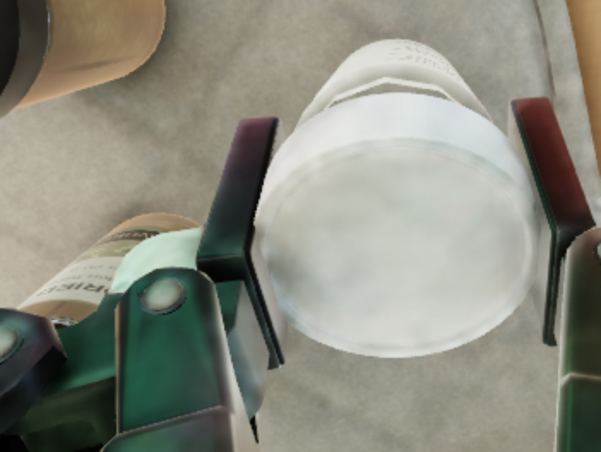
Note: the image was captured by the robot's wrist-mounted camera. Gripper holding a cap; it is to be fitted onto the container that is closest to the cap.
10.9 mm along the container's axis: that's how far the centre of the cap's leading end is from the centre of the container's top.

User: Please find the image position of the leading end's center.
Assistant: (397, 207)

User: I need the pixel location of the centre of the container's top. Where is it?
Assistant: (395, 187)

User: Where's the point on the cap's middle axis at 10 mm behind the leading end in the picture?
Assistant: (398, 250)

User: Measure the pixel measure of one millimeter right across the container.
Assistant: 5.9

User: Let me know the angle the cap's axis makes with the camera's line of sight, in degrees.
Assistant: 38.3°

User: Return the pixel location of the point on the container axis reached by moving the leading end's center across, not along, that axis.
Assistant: (396, 204)

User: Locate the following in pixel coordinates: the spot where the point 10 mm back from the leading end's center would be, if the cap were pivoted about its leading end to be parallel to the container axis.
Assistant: (398, 226)

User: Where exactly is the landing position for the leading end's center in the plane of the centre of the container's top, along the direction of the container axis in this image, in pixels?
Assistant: (397, 189)

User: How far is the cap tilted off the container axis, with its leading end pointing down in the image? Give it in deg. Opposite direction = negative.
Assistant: -22.2
